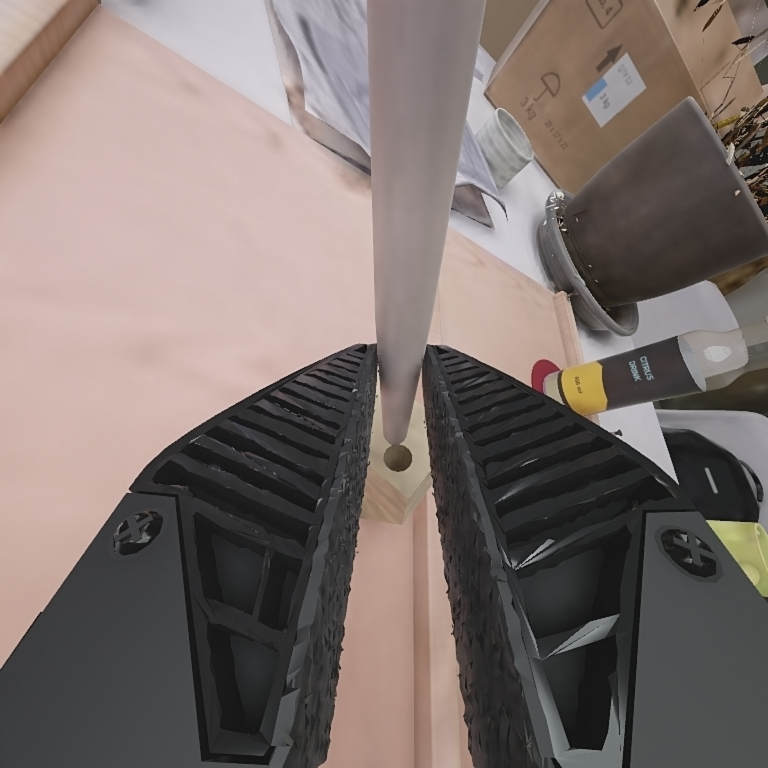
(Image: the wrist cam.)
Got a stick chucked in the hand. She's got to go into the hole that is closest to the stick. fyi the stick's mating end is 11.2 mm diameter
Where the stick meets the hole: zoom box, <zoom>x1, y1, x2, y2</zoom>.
<zoom>330, 370, 450, 490</zoom>
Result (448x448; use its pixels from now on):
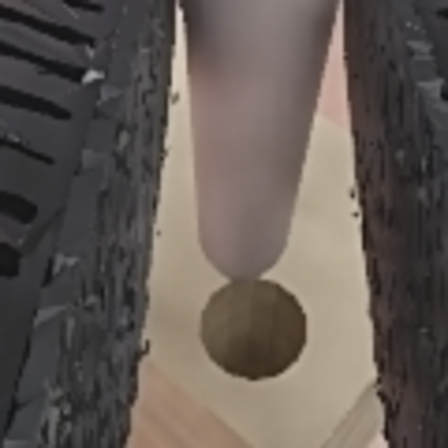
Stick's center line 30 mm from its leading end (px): (253, 82)
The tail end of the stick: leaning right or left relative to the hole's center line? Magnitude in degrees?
0°
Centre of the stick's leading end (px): (241, 254)
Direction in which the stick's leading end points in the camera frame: [0.00, 0.60, 0.80]
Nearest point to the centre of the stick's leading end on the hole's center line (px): (259, 271)
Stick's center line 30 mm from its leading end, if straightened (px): (255, 80)
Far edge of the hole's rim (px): (258, 277)
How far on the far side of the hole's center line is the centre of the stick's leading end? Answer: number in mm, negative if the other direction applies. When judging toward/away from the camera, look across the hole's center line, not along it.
2
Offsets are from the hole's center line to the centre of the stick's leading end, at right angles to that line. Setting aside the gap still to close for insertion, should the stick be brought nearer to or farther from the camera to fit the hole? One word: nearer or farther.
nearer
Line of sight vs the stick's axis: 27°
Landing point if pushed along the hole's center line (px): (237, 310)
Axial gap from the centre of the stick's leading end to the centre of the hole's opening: 14 mm
